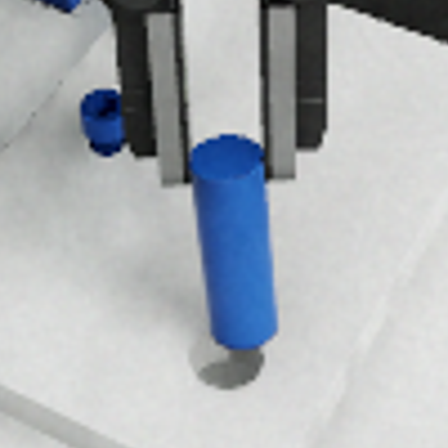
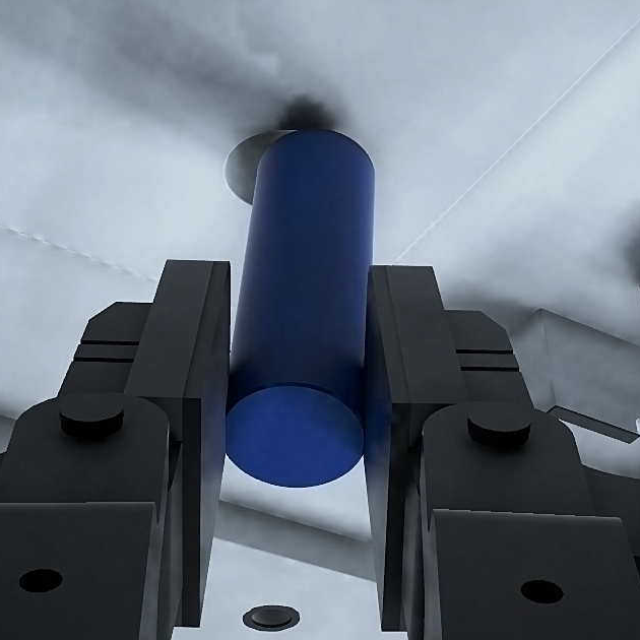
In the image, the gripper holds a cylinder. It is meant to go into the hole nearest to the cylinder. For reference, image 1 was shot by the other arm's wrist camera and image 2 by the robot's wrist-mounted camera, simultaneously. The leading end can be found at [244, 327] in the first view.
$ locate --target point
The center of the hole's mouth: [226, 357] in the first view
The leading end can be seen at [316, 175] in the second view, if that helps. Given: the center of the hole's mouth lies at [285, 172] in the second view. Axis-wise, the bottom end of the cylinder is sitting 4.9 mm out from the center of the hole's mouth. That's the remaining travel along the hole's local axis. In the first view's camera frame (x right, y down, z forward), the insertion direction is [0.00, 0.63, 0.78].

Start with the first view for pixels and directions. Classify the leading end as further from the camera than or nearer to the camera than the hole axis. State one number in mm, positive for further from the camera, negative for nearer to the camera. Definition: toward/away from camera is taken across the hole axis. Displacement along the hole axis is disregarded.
5.0

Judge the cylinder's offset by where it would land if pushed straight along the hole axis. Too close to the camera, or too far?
Too far.

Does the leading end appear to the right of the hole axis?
Yes

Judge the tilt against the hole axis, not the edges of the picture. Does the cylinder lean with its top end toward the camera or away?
away

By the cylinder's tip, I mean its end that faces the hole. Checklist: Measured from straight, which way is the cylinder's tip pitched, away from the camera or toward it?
The tip is pitched 12° toward the camera.

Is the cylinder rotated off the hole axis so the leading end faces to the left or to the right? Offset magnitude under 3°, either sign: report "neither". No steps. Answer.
Right
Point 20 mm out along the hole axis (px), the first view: [226, 306]
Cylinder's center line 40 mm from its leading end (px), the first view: [229, 190]
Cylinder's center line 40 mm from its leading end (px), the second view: [298, 380]
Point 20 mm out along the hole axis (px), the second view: [286, 284]
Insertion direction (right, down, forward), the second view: [-0.03, -0.72, 0.69]
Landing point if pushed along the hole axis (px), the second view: [315, 149]
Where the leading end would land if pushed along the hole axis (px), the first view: [243, 340]
